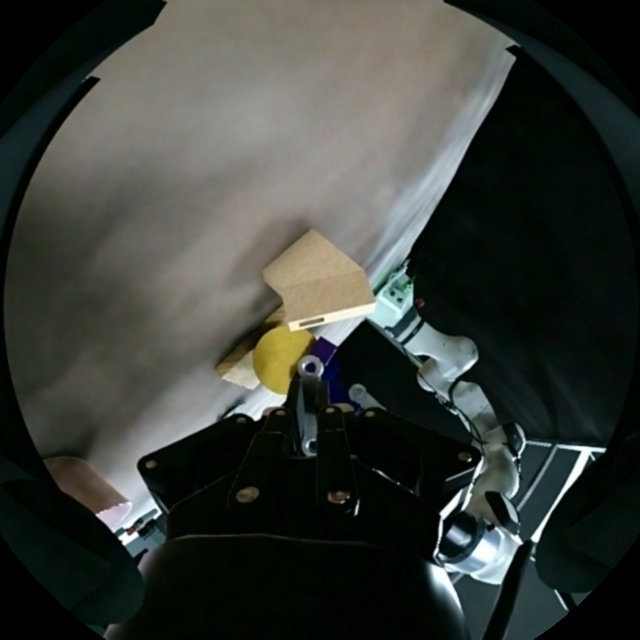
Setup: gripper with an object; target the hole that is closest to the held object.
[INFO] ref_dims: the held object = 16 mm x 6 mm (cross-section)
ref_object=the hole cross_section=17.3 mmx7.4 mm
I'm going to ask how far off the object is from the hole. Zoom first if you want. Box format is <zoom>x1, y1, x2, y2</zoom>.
<zoom>210, 270, 410, 470</zoom>
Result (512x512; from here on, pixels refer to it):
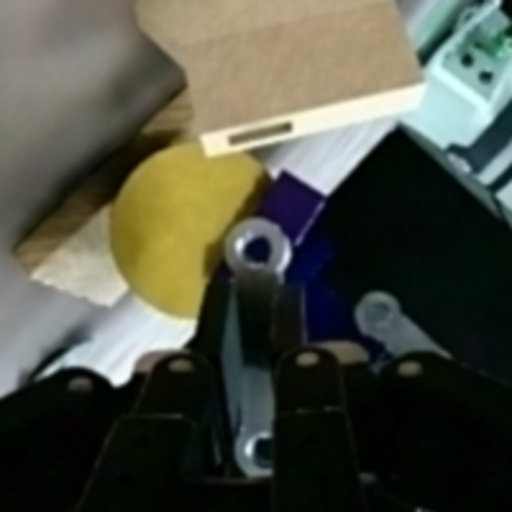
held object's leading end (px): (256, 219)
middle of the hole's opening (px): (260, 134)
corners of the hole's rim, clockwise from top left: (226, 135), (292, 120), (292, 132), (229, 147)
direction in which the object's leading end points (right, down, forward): [-0.05, -0.96, 0.26]
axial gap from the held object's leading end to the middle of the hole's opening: 20 mm
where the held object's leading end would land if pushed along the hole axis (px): (238, 149)
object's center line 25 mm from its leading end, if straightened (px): (279, 312)
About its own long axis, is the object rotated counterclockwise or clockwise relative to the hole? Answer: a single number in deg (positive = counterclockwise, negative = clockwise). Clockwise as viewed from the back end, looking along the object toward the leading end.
12
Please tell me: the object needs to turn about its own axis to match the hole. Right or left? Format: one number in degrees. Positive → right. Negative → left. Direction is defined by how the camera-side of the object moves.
12
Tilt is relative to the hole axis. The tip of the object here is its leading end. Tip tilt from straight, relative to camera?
9° toward the camera.
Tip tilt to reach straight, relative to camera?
9° away from the camera.
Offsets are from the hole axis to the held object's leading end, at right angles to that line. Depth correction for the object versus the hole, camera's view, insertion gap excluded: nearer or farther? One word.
nearer
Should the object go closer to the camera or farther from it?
Closer
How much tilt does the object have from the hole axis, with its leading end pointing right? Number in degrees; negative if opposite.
11
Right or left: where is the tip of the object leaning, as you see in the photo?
right
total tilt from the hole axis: 15°
